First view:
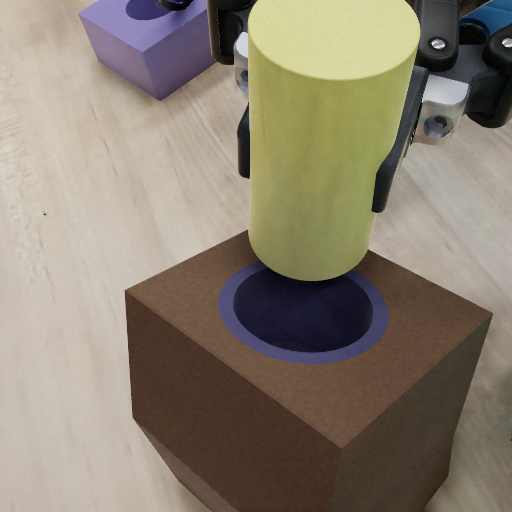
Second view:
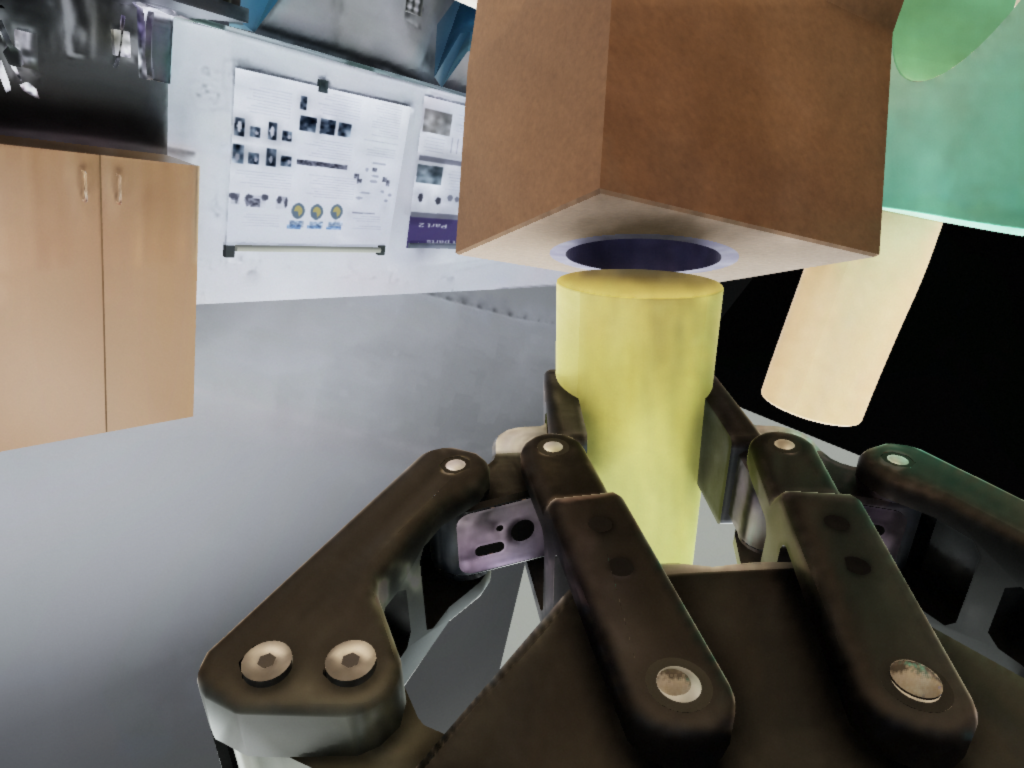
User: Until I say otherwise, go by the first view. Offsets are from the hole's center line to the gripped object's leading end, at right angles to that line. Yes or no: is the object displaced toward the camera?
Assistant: No

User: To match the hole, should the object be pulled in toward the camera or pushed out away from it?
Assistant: Pulled in

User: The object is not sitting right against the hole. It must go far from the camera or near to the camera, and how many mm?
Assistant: Near to the camera, by 24 mm.

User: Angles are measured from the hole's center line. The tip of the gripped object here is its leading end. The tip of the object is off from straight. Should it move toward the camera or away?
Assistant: toward

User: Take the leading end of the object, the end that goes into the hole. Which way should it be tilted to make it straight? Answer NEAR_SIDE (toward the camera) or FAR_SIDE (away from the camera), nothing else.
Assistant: NEAR_SIDE
